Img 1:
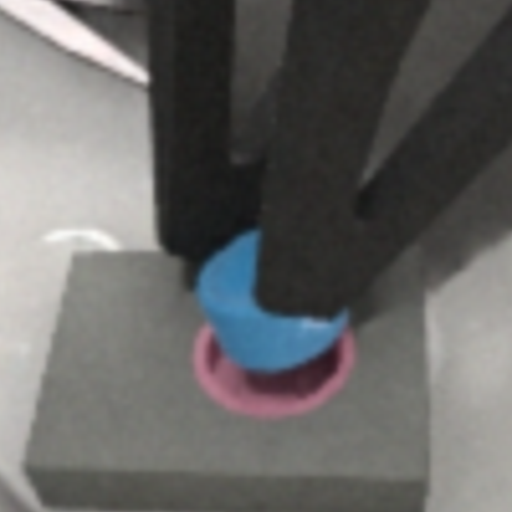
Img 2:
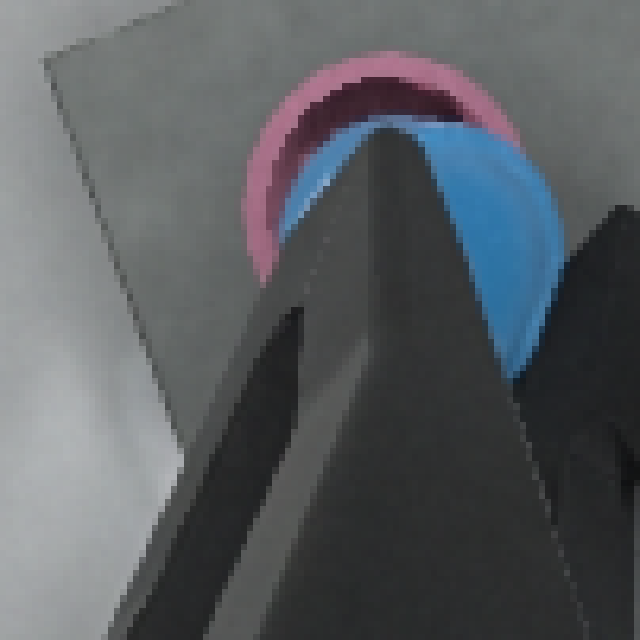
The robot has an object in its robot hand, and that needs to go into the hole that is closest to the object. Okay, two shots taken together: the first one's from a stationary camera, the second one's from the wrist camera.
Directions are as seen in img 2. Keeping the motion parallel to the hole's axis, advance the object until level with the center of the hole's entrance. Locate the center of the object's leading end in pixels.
[380, 237]
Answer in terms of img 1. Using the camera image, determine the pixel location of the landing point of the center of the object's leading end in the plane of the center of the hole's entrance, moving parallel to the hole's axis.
[285, 340]
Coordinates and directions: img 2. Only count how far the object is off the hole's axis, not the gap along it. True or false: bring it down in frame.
False
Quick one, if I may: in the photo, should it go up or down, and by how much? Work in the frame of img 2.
Up, 2.5 mm
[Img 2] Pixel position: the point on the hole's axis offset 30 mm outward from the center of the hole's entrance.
[464, 237]
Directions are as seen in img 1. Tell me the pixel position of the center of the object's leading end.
[284, 328]
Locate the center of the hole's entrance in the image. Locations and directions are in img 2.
[390, 205]
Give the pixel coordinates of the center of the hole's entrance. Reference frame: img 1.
[273, 351]
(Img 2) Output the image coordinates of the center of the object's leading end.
[386, 240]
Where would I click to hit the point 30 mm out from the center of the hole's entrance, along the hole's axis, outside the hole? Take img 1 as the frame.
[260, 197]
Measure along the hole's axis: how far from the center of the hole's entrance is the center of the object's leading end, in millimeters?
2.9 mm
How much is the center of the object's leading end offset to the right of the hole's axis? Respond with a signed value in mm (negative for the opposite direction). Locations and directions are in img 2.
-0.8
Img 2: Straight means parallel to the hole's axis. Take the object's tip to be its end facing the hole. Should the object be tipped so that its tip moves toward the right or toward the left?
Its tip should move toward the right.
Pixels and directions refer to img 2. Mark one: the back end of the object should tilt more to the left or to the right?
left
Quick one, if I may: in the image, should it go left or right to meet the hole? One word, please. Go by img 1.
left
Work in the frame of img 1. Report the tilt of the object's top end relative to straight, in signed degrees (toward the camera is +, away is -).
-11°
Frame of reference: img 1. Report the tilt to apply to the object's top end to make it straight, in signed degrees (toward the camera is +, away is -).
+11°
